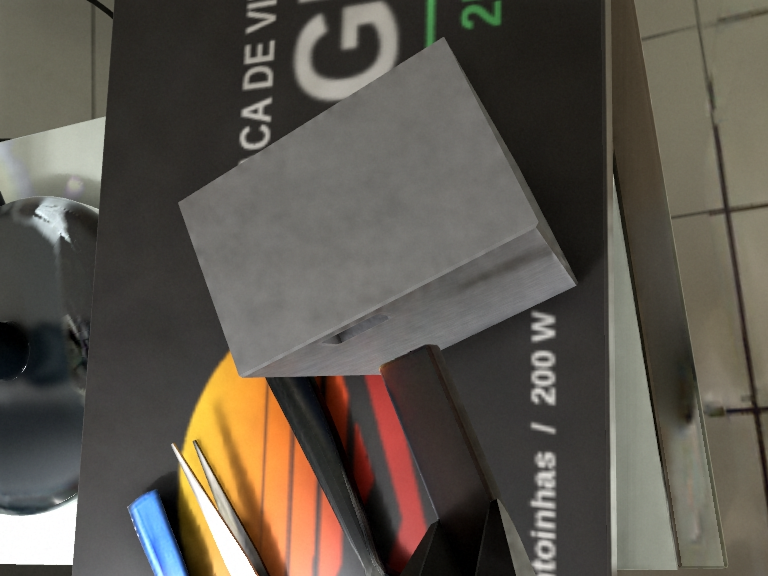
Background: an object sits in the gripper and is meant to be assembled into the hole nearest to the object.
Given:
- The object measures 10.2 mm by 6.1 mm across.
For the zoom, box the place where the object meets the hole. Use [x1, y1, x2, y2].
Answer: [210, 176, 610, 576]
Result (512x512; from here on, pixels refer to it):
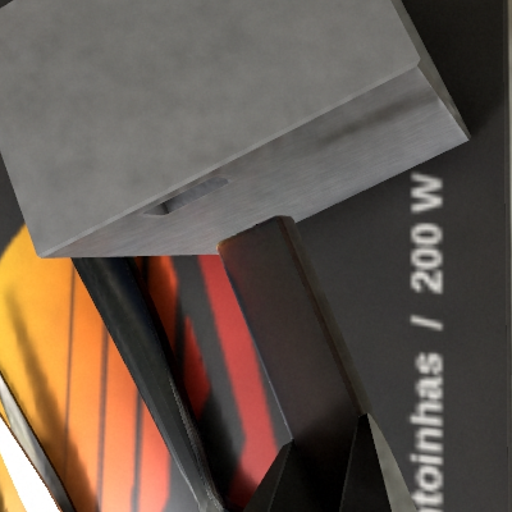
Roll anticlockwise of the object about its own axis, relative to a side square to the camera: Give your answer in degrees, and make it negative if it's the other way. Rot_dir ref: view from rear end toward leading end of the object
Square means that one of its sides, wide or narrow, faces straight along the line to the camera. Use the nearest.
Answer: +18
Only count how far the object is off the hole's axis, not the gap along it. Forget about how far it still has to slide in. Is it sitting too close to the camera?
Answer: Yes
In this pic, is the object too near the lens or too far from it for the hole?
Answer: Too near
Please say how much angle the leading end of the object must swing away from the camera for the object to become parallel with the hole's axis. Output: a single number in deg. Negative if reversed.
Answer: 0
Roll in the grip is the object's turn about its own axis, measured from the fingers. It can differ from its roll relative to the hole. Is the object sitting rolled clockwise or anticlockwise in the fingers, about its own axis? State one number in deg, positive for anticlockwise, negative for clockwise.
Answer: 0
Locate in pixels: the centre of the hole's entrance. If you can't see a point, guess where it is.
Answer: (188, 196)
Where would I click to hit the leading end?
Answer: (253, 228)
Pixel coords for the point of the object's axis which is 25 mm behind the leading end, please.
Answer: (326, 409)
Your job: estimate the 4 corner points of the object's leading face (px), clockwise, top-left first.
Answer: (212, 243), (278, 212), (292, 213), (229, 243)
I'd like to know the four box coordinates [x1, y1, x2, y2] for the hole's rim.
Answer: [141, 176, 234, 215]
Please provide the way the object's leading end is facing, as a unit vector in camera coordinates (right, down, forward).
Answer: [-0.37, -0.90, 0.25]
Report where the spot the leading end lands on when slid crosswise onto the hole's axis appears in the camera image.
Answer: (210, 250)
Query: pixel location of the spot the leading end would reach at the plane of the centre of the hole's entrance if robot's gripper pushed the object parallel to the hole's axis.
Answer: (229, 174)
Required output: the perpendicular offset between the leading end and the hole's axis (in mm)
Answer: 7.1 mm
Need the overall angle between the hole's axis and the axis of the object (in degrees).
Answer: 1°
